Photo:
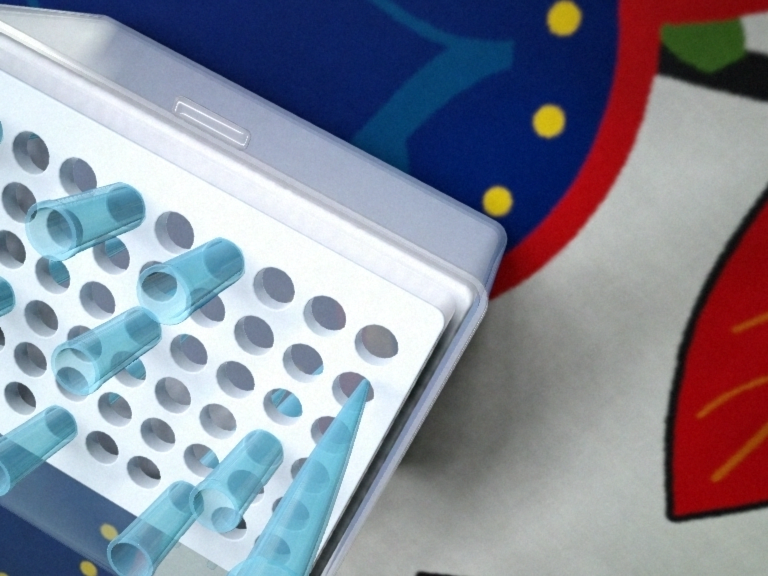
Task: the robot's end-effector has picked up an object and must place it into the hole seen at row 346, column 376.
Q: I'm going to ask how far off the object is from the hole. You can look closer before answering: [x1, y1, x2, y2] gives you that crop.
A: [270, 310, 500, 540]
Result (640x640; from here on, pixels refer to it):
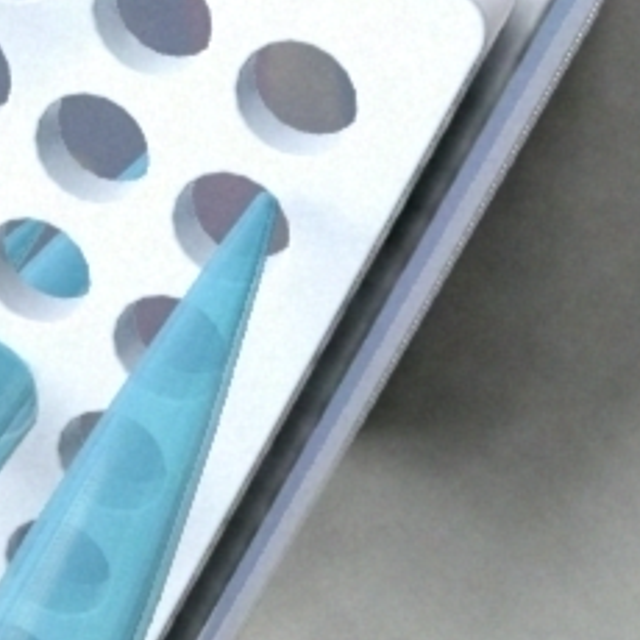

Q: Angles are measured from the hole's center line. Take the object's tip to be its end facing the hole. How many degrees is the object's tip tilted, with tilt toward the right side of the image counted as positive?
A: -5°

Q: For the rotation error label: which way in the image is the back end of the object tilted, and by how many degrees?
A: Right, 5°

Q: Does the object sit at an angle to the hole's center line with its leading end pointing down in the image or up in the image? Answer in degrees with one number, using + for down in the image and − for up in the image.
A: 1

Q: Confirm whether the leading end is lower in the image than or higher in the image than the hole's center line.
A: Lower

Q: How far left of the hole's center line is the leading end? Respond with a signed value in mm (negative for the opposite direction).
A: 1.2

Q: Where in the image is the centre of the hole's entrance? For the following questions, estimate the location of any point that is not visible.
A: x=295, y=100

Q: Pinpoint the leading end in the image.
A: x=267, y=202

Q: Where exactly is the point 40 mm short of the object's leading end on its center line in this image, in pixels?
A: x=82, y=590

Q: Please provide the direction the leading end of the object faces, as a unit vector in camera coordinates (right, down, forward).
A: [0.18, -0.30, 0.94]

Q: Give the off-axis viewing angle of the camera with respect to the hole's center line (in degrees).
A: 28°

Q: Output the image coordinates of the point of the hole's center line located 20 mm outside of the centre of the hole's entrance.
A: x=191, y=245

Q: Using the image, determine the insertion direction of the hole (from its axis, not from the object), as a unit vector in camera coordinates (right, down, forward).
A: [0.27, -0.31, 0.91]

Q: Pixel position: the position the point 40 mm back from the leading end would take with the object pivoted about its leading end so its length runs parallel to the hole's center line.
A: x=2, y=593

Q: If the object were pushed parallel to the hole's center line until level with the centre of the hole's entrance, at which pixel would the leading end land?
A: x=278, y=186
